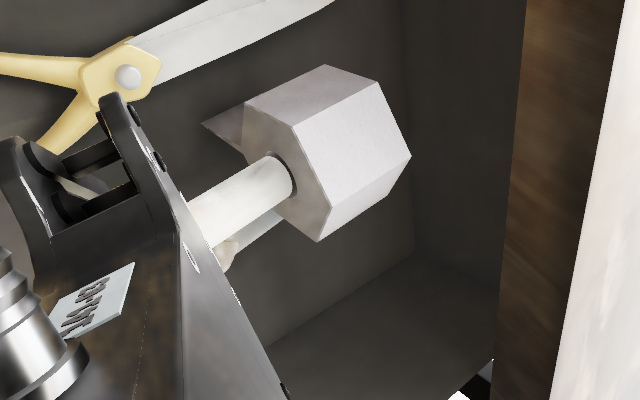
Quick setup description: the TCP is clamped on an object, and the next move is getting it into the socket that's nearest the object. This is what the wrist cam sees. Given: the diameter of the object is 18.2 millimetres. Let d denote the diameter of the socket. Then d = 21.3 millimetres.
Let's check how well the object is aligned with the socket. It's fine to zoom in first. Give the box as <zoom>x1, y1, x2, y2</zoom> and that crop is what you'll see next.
<zoom>180, 100, 330, 250</zoom>
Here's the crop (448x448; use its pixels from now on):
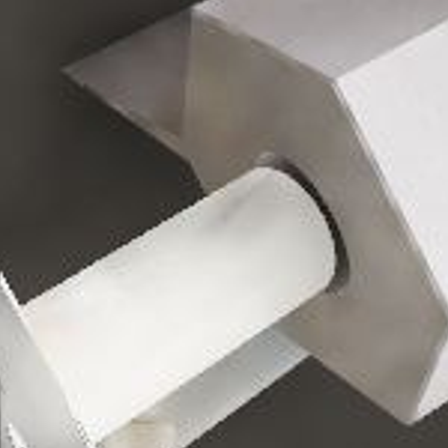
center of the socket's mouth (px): (301, 224)
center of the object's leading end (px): (288, 229)
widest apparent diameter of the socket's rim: 160 px
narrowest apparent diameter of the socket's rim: 61 px
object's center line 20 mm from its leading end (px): (173, 301)
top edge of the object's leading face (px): (251, 170)
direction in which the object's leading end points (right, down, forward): [0.67, -0.48, 0.57]
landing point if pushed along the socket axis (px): (298, 223)
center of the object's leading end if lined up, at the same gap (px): (291, 230)

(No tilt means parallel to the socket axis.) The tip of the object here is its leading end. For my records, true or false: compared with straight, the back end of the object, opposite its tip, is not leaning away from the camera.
True

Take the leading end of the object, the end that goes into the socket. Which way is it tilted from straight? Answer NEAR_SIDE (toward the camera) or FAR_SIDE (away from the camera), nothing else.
FAR_SIDE

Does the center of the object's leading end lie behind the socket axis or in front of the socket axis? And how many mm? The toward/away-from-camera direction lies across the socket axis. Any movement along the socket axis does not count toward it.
behind, 0.8 mm
